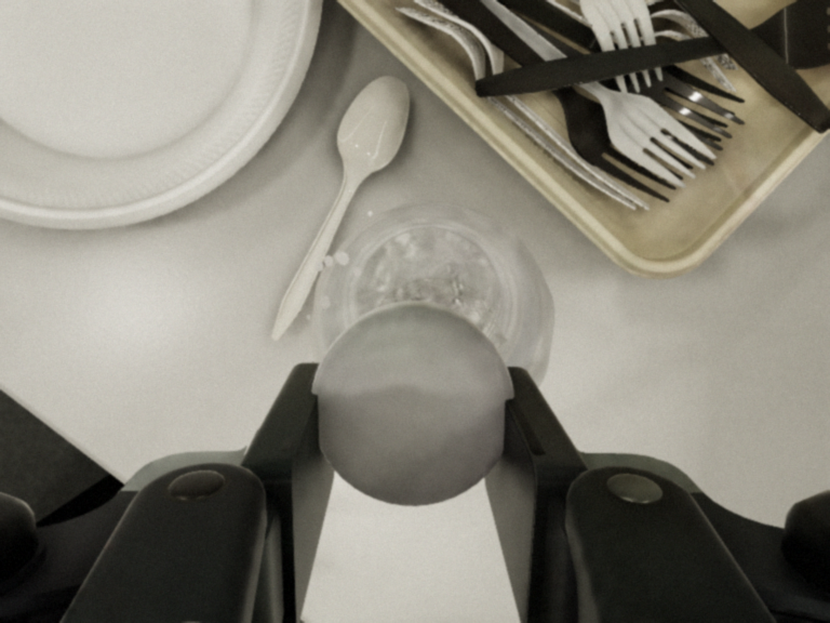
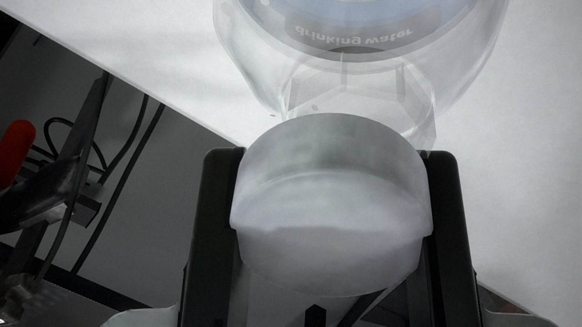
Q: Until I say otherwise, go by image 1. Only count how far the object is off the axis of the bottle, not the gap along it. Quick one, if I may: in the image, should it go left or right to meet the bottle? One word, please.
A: right
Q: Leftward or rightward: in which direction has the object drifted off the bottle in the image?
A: Leftward
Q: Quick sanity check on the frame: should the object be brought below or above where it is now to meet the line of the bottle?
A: Above
